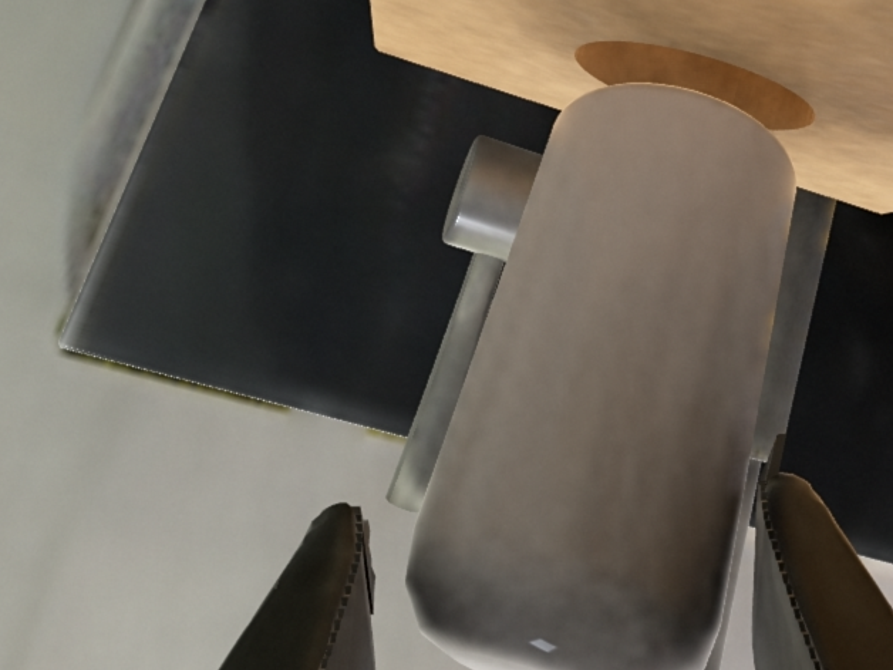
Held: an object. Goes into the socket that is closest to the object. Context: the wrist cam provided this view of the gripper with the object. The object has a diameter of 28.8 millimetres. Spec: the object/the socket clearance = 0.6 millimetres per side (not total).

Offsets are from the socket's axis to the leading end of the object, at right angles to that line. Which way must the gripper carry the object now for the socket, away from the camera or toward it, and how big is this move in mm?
Away from the camera, 2 mm.
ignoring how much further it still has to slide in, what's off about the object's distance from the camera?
it's too close
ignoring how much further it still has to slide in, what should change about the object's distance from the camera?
make it farther
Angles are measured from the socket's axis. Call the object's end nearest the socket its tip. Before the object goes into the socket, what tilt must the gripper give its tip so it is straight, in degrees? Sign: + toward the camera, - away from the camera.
+20°
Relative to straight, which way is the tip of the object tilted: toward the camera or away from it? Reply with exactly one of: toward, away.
away
